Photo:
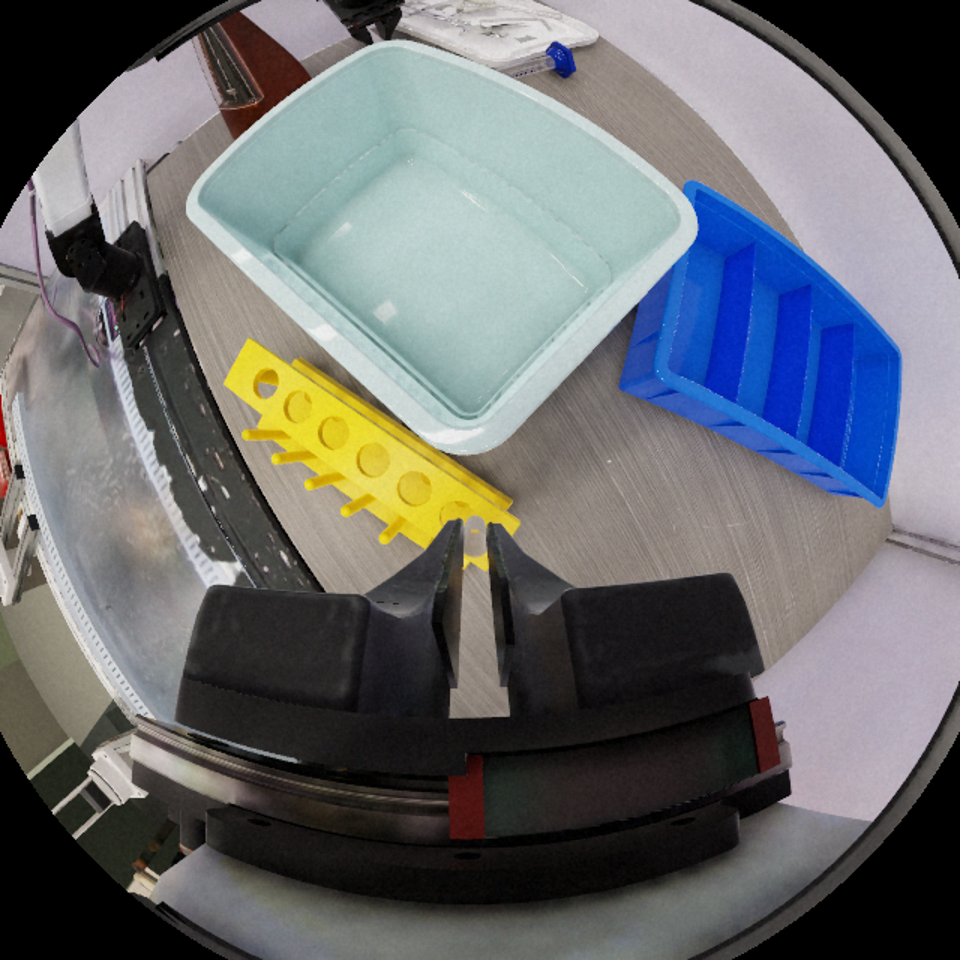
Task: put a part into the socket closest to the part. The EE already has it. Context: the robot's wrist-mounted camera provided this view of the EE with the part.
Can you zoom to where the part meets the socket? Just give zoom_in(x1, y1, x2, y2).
zoom_in(400, 460, 550, 610)
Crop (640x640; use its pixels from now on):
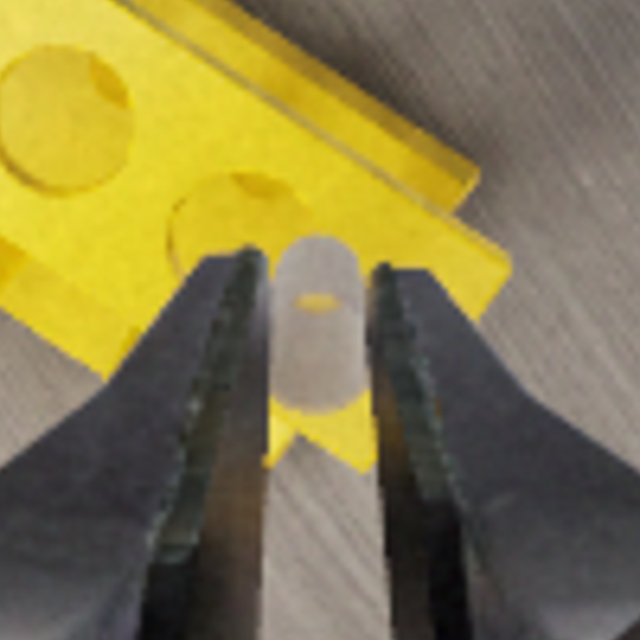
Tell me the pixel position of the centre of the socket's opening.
(243, 245)
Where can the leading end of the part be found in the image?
(318, 272)
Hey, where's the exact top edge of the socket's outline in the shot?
(242, 170)
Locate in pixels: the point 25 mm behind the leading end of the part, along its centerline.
(317, 292)
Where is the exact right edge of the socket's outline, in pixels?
(318, 245)
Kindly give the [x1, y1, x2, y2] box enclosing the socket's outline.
[168, 171, 318, 317]
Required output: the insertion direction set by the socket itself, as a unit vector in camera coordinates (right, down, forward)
[0.00, -0.11, 0.99]
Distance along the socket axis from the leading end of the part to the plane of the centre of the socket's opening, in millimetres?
Hard to tell from nearly end-on: roughly 0 to 18 mm. A look from the side would help.
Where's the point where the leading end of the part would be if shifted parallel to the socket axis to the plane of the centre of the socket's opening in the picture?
(319, 257)
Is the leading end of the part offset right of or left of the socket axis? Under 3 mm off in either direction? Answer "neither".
Right
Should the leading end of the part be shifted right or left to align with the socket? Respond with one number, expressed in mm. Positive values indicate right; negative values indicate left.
-11.0
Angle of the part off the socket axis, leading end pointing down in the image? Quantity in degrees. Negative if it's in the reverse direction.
8
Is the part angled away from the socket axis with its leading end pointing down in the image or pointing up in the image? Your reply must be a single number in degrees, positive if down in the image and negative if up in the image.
8
